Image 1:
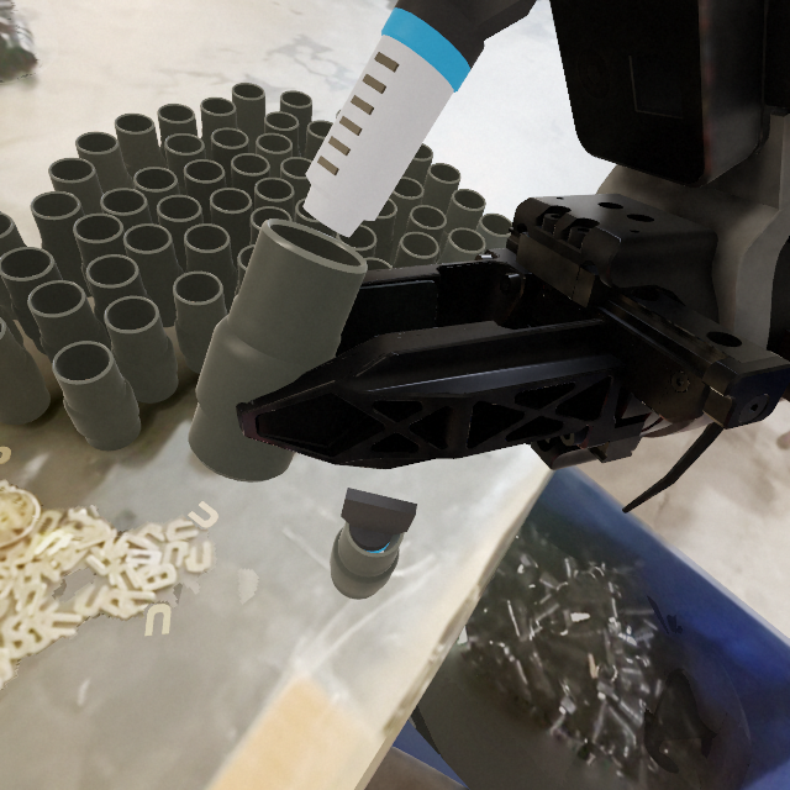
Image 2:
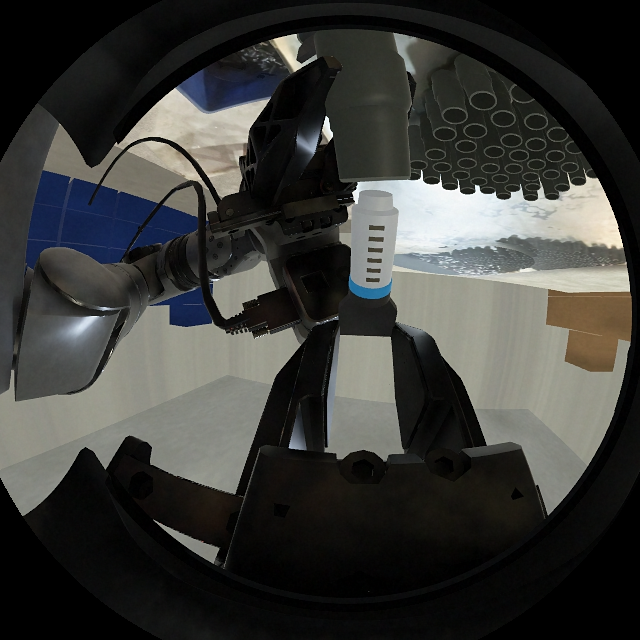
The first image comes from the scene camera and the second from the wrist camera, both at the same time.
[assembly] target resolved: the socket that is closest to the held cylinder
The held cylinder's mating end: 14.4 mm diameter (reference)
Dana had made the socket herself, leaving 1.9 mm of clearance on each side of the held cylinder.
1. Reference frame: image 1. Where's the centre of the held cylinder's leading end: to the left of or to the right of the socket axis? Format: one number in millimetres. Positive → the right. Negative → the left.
+0.2

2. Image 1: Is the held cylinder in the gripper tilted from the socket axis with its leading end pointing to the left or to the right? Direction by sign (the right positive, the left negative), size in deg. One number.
-10

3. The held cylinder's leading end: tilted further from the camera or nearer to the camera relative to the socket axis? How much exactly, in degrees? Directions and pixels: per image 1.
2 degrees nearer

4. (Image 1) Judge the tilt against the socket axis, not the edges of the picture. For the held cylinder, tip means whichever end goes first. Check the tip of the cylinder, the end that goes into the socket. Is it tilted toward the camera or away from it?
Toward the camera

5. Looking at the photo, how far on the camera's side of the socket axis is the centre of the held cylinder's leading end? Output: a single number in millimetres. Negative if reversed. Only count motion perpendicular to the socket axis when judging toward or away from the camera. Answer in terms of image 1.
0.0

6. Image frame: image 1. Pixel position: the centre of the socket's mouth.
(317, 242)

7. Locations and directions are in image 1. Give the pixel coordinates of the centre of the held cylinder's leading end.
(326, 221)

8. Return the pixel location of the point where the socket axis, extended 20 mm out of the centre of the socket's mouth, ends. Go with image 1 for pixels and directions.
(357, 134)

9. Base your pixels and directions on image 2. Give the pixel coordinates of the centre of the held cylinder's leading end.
(376, 193)

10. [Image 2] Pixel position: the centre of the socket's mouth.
(375, 179)

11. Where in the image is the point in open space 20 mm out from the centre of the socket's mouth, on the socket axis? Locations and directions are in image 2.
(380, 242)

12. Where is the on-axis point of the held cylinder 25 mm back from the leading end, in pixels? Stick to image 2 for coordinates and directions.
(371, 264)

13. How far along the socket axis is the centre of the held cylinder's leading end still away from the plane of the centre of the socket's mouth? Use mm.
4.2 mm

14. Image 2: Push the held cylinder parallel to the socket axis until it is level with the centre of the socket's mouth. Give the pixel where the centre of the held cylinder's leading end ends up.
(374, 179)

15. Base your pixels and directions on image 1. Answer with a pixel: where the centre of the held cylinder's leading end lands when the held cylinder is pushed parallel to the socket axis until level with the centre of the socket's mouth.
(318, 243)
